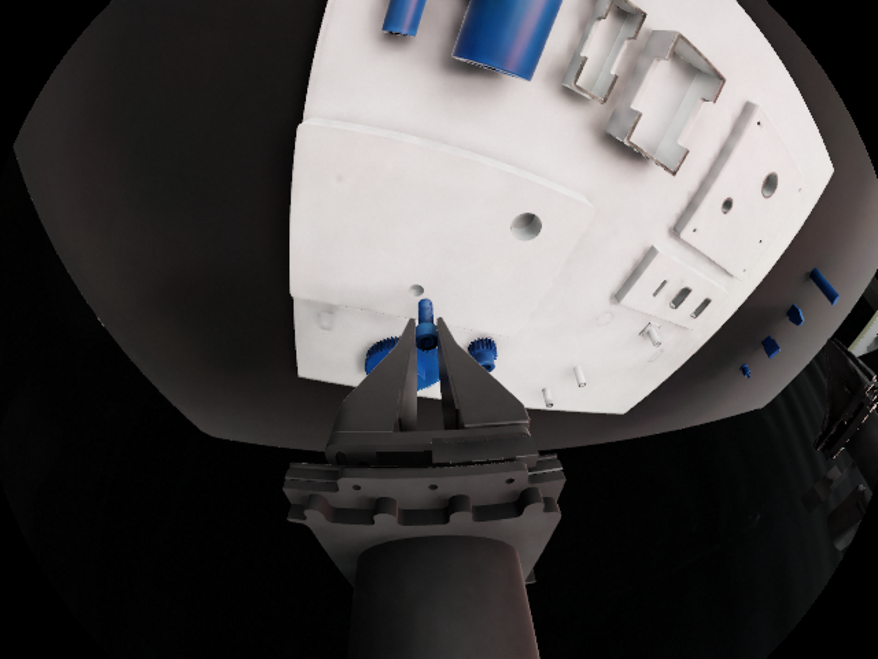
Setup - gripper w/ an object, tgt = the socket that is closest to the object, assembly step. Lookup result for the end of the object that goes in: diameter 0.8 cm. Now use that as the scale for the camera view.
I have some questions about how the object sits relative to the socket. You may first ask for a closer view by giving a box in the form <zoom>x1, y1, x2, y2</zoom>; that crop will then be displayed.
<zoom>350, 260, 490, 400</zoom>
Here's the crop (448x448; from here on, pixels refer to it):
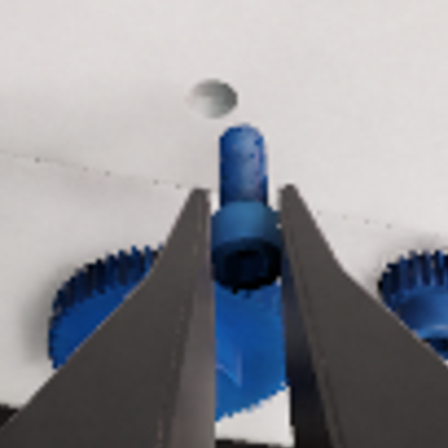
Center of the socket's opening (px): (212, 100)
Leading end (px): (241, 142)
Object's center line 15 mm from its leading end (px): (244, 204)
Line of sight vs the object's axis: 42°
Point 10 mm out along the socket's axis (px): (210, 137)
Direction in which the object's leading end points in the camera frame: [-0.05, -0.72, 0.69]
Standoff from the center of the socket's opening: 13 mm
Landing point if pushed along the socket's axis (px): (242, 92)

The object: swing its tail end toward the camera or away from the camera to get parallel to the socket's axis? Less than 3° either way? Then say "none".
none
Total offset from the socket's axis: 6 mm
